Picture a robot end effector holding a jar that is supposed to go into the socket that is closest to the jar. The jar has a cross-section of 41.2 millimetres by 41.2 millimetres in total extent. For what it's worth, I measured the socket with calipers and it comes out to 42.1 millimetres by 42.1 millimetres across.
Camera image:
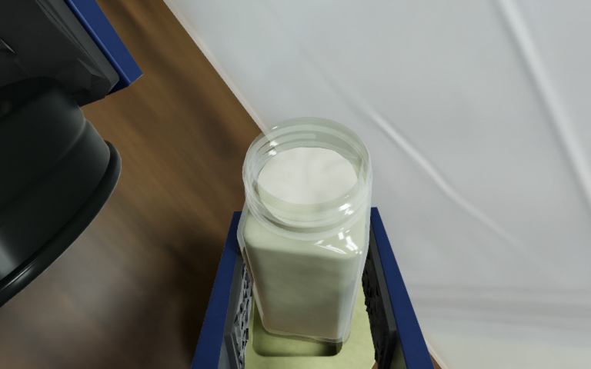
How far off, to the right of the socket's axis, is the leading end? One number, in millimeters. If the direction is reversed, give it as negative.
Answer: 4.8
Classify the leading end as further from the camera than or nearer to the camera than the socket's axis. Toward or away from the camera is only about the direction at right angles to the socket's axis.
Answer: further
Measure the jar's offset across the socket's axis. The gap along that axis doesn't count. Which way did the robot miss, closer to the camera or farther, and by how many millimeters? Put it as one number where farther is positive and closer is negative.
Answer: +5.6 mm
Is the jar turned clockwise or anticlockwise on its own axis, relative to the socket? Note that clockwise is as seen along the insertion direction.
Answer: clockwise
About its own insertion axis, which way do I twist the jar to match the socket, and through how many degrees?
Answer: Counterclockwise, through 11 degrees.
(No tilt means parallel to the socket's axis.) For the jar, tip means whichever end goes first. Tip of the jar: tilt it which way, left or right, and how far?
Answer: 6° to the left
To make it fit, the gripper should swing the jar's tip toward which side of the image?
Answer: Left
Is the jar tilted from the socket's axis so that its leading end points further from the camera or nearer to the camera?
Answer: further
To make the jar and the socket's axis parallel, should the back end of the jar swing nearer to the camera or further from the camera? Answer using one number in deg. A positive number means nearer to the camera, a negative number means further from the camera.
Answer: -4
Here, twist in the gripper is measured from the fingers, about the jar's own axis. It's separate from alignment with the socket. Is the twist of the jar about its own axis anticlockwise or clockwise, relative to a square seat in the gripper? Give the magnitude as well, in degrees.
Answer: clockwise, 10°
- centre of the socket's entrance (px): (296, 311)
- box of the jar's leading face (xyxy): [258, 254, 355, 348]
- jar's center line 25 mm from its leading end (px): (309, 274)
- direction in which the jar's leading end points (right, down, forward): [0.03, 0.63, 0.78]
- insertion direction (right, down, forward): [-0.08, 0.67, 0.74]
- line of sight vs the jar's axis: 22°
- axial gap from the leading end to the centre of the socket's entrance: 5.9 mm
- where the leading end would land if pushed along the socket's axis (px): (308, 303)
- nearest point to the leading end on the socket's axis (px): (297, 306)
